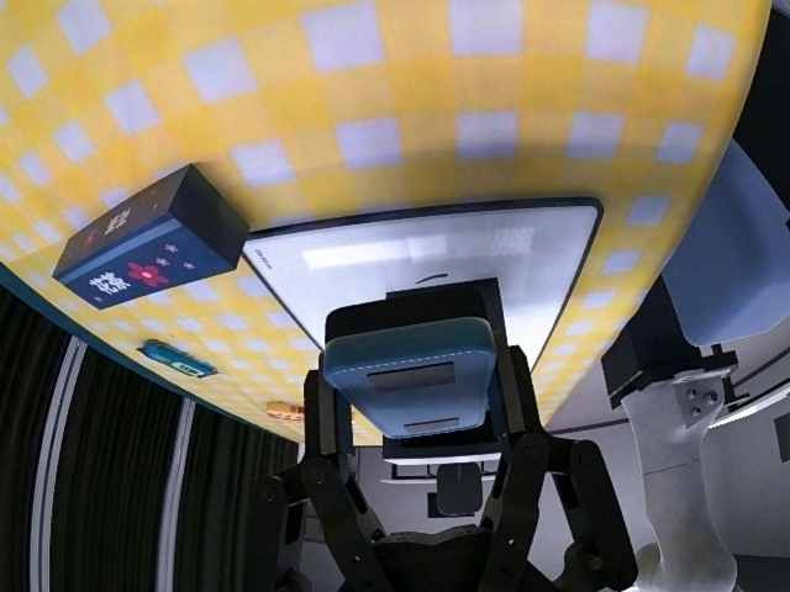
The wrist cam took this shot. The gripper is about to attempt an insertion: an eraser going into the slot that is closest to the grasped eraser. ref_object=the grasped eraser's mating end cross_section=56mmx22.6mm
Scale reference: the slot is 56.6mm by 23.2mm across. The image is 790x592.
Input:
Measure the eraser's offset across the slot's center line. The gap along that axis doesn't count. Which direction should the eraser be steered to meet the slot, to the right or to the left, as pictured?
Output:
It should be steered to the right.
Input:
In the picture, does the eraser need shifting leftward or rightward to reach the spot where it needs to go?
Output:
It needs shifting rightward.
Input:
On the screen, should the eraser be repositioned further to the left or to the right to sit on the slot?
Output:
It should be repositioned further to the right.
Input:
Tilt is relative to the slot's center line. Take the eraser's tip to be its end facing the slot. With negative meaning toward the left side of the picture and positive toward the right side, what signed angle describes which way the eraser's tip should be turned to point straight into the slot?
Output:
+4.9°
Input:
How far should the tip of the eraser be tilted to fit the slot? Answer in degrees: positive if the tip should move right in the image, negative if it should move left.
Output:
+4.9°
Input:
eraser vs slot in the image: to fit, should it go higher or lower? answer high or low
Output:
low
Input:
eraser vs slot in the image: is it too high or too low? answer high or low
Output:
high
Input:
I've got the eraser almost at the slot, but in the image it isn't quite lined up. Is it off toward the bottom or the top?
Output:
top
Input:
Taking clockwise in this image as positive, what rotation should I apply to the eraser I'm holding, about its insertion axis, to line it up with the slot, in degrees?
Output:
+5.3°
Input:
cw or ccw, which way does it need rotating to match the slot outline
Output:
cw
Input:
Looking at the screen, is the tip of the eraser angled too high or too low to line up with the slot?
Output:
Too low
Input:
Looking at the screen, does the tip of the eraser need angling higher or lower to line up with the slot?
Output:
Higher
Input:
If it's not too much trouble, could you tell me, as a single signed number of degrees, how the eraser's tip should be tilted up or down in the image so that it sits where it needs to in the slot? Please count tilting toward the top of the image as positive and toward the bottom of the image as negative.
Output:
+1.8°
